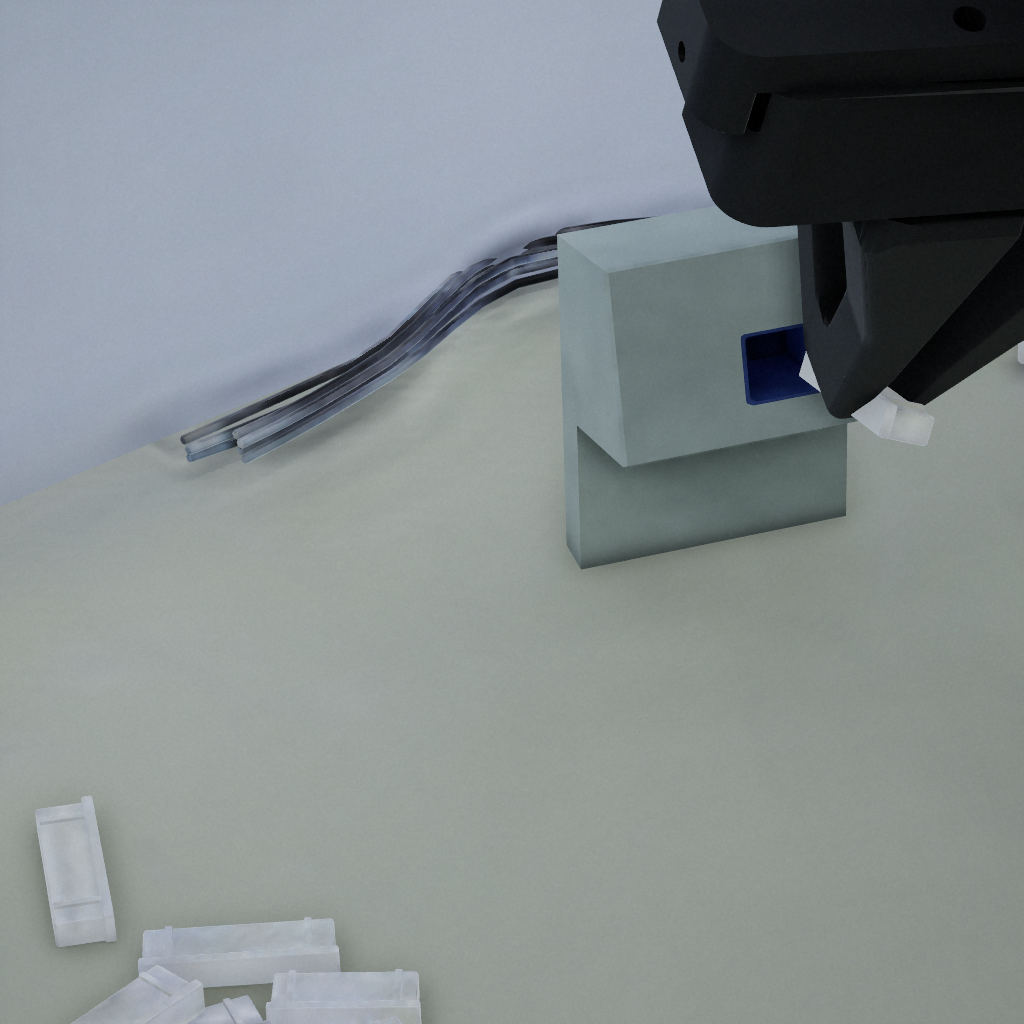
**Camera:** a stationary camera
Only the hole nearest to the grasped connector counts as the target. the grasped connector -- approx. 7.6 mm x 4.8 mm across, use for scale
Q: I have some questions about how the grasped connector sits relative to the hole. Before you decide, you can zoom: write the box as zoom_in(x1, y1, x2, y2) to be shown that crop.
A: zoom_in(680, 210, 930, 460)
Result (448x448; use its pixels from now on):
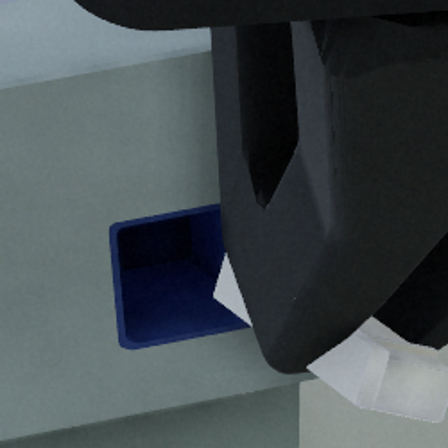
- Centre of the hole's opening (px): (195,273)
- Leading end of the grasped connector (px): (262,278)
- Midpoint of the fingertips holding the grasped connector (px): (320,303)
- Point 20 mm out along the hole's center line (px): (285,339)
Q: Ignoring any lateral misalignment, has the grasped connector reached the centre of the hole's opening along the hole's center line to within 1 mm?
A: No
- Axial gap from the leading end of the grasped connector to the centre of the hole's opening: 7.1 mm
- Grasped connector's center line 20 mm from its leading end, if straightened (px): (355,346)
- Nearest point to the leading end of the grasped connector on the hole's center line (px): (226,296)
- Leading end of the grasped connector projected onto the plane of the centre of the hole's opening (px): (230,255)
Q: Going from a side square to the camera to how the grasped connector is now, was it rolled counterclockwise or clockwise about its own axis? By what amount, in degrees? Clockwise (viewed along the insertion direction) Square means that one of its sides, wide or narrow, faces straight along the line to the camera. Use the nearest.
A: 22° counterclockwise
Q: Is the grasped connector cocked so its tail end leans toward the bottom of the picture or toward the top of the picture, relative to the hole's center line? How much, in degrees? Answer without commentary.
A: 0°
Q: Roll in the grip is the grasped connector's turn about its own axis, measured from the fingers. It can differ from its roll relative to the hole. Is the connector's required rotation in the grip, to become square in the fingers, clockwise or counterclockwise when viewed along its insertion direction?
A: Counterclockwise
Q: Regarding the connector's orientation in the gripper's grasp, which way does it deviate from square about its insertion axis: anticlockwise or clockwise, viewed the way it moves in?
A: Clockwise
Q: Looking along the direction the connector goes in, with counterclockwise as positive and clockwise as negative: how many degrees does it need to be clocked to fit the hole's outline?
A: 22°
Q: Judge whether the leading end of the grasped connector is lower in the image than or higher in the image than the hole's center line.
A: Higher
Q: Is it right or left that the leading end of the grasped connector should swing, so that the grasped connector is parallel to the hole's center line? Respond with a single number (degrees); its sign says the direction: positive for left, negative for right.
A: 0
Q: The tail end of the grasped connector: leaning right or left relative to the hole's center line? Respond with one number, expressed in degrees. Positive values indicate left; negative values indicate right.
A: 0
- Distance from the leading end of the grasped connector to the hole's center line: 3.2 mm
